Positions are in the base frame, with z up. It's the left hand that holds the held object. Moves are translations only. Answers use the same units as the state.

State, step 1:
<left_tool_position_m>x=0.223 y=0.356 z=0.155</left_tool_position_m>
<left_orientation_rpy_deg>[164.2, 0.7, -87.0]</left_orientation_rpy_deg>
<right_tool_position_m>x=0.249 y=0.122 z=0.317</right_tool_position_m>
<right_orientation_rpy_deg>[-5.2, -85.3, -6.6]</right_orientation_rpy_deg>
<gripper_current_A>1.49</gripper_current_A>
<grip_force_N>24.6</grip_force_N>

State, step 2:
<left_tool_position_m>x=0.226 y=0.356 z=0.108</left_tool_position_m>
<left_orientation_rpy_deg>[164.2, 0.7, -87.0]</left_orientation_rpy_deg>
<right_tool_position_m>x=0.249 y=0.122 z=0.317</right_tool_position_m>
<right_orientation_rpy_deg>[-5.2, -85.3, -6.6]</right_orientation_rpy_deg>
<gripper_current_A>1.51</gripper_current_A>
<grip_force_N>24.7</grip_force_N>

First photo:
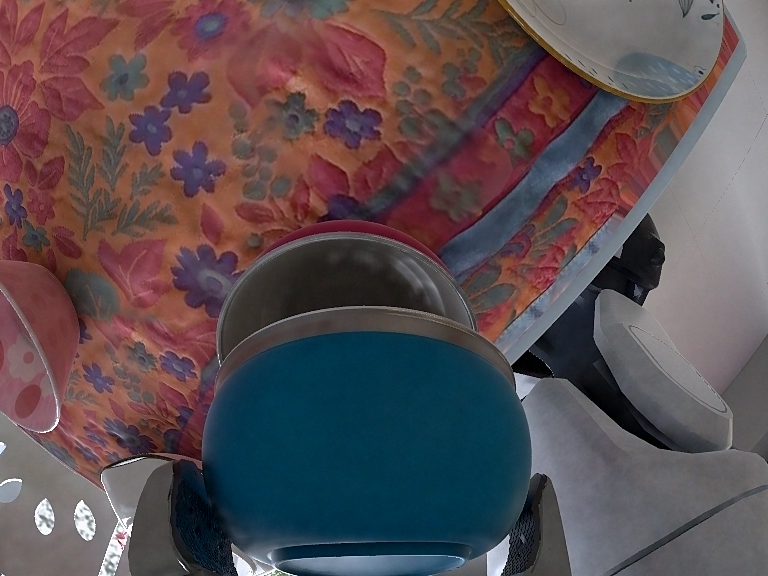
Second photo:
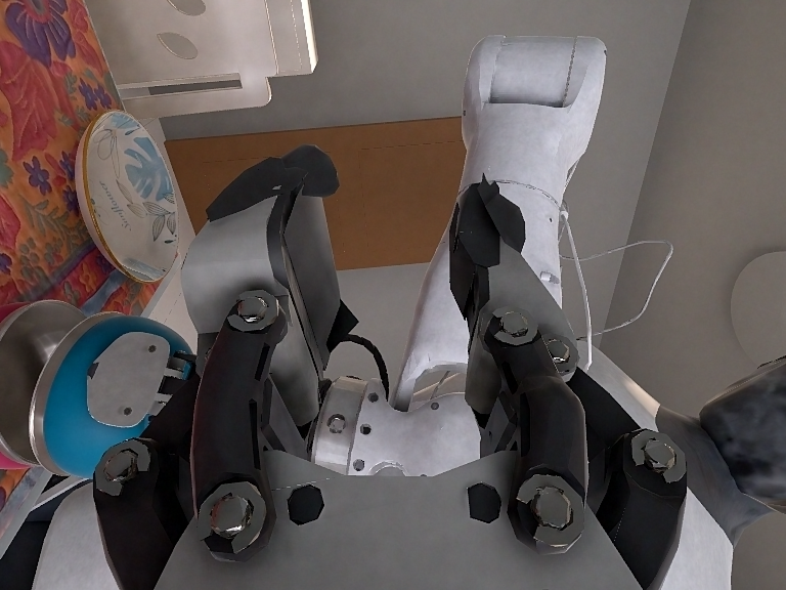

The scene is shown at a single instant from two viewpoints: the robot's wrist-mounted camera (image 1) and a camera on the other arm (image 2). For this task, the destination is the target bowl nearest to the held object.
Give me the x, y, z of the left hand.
x=0.226 y=0.356 z=0.108
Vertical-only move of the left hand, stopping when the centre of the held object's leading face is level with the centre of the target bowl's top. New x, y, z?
x=0.226 y=0.356 z=0.083
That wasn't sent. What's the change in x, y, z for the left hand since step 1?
x=0.003 y=0.000 z=-0.047
